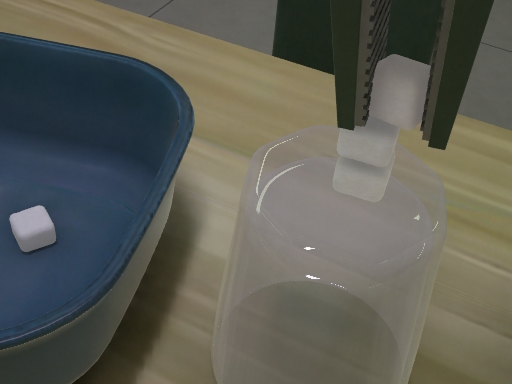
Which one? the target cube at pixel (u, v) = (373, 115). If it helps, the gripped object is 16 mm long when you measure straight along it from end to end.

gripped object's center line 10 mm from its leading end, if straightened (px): (404, 87)
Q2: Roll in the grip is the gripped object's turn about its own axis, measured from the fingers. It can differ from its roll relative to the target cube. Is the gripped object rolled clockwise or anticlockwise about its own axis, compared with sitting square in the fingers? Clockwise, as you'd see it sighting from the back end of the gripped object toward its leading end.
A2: clockwise
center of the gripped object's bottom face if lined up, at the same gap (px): (374, 110)
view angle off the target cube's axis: 55 deg
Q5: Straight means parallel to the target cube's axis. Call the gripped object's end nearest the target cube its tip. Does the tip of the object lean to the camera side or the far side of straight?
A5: It leans to the camera side, by 5°.
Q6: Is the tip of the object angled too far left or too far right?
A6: Too far right
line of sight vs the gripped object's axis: 60 deg
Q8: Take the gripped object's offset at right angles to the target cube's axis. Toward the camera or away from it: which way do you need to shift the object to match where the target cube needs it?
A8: Away
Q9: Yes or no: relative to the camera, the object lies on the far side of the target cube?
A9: No
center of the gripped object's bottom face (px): (396, 116)
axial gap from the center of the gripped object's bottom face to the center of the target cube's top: 1.9 mm
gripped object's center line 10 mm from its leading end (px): (401, 85)
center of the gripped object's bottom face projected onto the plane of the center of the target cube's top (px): (395, 121)
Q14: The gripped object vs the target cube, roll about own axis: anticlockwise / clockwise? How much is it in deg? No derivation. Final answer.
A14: 20 deg clockwise
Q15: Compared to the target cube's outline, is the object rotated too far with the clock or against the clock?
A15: with
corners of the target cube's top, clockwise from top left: (355, 95), (403, 108), (393, 137), (342, 122)
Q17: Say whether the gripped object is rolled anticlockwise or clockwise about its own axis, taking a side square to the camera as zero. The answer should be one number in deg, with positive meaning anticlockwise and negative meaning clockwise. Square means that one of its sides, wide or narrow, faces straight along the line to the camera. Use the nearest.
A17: -26
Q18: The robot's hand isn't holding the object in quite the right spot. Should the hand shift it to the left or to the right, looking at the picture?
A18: It should shift it to the left.
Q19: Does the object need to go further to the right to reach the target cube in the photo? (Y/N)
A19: N
